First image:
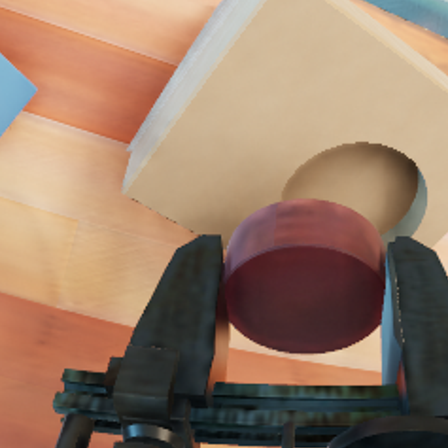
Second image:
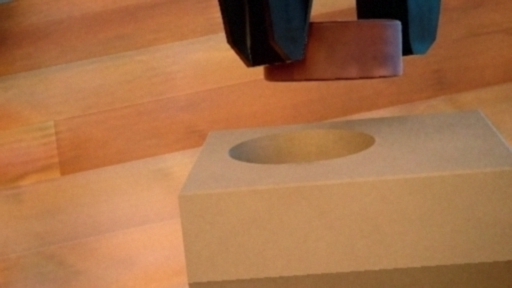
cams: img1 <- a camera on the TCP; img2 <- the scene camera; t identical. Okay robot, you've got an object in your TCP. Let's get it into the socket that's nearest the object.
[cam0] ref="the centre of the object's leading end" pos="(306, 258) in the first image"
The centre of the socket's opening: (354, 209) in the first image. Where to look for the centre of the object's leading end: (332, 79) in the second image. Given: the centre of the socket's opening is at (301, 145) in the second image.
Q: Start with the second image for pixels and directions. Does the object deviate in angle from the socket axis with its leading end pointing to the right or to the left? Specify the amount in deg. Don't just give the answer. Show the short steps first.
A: Leading end at (332, 79)
10 mm back along its center line: (331, 45)
If it were straight, that would be at (330, 45)
The difference has a component of 1.8 px to the right
At about 3.41 px/mm, that's 1.8 / 3.41 = 0.5 mm
Its tail end leans asin(0.5 / 10) = 3° that way, so its leading end points to the left
Final answer: Left, 3°

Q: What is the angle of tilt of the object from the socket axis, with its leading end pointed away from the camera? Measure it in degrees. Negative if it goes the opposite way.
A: -8

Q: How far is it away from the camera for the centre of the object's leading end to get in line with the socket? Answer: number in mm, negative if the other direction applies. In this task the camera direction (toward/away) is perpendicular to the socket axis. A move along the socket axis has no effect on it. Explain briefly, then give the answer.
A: The second image: leading end at (332, 79), socket at (301, 145)
The first image: leading end at (306, 258), socket at (354, 209)
Let g be the gap along the axis, d the offset away from the second image's camera, and s the offset to the right in the second image
s ≈ 10.8 mm
In the second image it looks 18.8 mm out along the axis: 0.98 g + 0.22 d = 18.8
In the first image it looks -15.3 mm across the axis (right is positive): -0.8 d - 0.6 s = -15.3
Solving: g = 16.7 mm, d = 11.0 mm
Final answer: -11.0
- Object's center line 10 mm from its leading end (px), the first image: (305, 286)
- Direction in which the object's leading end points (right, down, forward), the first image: [0.05, -0.53, 0.84]
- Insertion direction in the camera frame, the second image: [0.10, 0.97, 0.22]
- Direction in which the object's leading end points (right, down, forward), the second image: [0.04, 1.00, 0.08]
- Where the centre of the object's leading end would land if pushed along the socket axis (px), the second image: (337, 134)
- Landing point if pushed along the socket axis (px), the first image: (299, 219)

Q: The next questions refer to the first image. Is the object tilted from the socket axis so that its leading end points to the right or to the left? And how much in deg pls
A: Right, 8°

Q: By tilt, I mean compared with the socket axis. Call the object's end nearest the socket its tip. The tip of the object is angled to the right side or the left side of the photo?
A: It is angled to the right side.
